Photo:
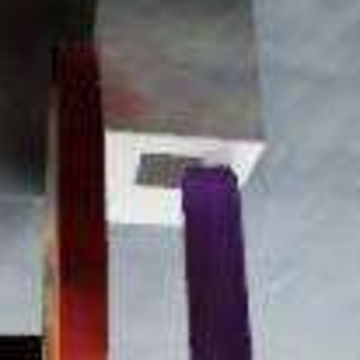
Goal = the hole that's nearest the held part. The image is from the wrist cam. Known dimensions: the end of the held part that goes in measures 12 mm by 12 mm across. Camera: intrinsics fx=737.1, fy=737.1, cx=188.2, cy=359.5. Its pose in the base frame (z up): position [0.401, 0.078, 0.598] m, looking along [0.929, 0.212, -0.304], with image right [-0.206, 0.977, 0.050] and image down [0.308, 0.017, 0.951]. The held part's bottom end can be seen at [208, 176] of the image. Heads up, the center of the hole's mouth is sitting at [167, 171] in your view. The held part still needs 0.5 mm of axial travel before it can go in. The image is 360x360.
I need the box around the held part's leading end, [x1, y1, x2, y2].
[184, 162, 233, 189]

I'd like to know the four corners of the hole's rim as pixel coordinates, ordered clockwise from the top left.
[141, 151], [205, 156], [191, 190], [132, 186]

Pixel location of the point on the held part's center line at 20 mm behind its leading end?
[214, 262]

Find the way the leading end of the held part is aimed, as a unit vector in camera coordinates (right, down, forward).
[-0.05, -0.96, 0.26]

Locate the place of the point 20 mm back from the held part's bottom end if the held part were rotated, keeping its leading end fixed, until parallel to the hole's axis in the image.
[214, 261]

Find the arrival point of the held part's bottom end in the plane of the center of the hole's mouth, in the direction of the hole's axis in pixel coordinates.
[208, 173]

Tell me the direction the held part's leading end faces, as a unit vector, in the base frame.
[-0.04, -0.01, -1.00]

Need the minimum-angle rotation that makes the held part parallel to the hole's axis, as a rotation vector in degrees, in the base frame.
[1, -2, 0]

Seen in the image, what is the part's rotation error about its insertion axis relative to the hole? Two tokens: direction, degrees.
anticlockwise 13.7

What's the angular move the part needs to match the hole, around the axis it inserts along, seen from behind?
13.7 degrees clockwise

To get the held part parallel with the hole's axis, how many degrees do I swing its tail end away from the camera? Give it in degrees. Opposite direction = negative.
-2.4

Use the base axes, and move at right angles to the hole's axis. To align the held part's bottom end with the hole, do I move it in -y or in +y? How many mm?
-y, 8.8 mm

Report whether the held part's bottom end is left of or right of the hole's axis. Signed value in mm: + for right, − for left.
8.6

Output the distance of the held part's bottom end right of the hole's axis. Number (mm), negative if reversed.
8.6
